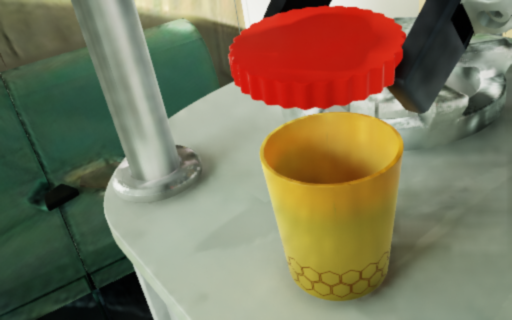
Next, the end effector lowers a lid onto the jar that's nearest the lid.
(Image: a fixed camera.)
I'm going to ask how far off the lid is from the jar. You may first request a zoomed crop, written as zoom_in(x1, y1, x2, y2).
zoom_in(220, 0, 470, 250)
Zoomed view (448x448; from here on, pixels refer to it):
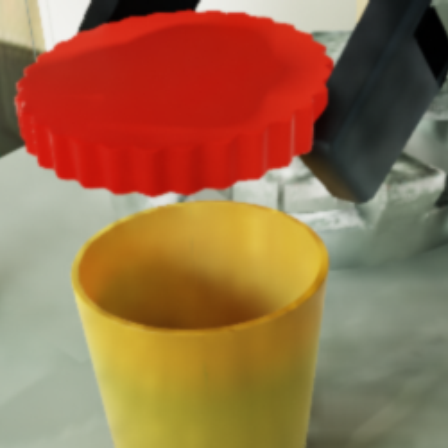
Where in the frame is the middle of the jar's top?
(196, 258)
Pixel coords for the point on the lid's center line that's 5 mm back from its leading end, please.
(171, 86)
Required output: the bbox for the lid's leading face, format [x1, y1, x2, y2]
[21, 49, 331, 198]
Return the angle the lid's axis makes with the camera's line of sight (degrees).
62.3
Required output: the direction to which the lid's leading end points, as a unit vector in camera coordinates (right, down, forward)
[0.13, 0.78, 0.62]
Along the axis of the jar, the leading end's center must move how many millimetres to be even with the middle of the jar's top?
26.2 mm
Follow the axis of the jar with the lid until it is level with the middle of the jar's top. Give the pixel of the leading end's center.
(184, 251)
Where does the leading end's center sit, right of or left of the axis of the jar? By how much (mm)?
2.1 mm left
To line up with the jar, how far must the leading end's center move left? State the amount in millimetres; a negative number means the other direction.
-2.1
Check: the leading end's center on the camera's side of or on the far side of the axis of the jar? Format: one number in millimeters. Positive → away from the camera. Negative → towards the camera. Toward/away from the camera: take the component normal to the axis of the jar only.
2.6
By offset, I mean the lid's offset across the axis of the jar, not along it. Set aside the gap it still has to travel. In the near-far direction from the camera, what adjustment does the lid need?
Move it nearer the camera.
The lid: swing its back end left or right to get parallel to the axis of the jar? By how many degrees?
1.2° left
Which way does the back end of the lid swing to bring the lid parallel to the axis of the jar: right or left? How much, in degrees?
1.2° left
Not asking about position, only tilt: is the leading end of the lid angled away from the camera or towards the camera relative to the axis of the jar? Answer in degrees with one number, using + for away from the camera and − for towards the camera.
6.4
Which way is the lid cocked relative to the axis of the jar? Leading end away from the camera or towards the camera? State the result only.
Away
